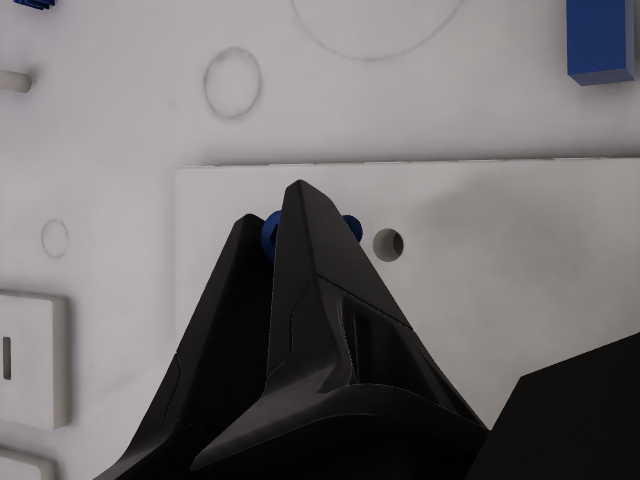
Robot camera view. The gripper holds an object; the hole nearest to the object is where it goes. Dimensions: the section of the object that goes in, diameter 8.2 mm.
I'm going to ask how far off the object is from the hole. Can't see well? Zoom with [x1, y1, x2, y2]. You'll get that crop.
[310, 180, 430, 300]
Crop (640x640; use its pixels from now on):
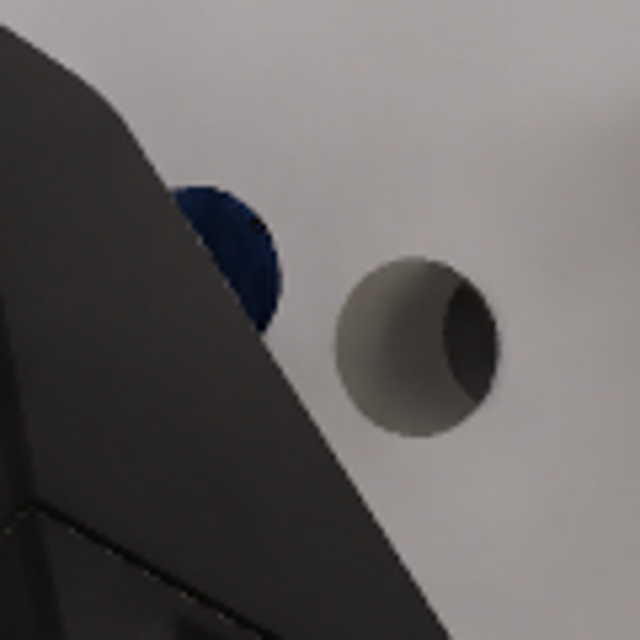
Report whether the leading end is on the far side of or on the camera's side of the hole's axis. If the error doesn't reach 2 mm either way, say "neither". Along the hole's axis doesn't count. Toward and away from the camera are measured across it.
neither
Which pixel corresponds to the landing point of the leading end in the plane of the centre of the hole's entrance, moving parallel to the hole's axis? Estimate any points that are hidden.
[401, 261]
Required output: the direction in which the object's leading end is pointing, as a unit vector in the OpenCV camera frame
[0.53, -0.07, 0.84]
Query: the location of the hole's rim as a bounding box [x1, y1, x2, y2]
[334, 259, 496, 435]
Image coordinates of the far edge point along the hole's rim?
[334, 354]
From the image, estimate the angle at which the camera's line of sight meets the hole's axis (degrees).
24.1
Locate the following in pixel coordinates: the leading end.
[205, 274]
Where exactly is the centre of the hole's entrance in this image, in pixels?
[414, 347]
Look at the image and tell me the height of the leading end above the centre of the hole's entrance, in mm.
22.1
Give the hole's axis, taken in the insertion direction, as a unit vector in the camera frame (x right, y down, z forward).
[0.49, -0.04, 0.87]
